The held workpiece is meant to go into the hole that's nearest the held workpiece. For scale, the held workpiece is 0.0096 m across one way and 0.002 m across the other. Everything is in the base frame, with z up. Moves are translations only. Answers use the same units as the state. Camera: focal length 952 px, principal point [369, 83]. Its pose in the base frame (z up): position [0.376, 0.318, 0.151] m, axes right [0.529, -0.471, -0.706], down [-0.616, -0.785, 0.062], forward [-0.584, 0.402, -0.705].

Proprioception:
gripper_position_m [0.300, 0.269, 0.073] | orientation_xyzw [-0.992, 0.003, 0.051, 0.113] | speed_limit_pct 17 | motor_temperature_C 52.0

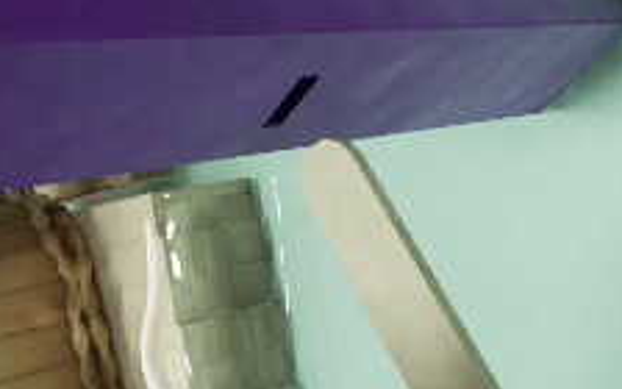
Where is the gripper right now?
[0.300, 0.269, 0.073]

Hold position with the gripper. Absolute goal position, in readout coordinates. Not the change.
[0.300, 0.269, 0.073]
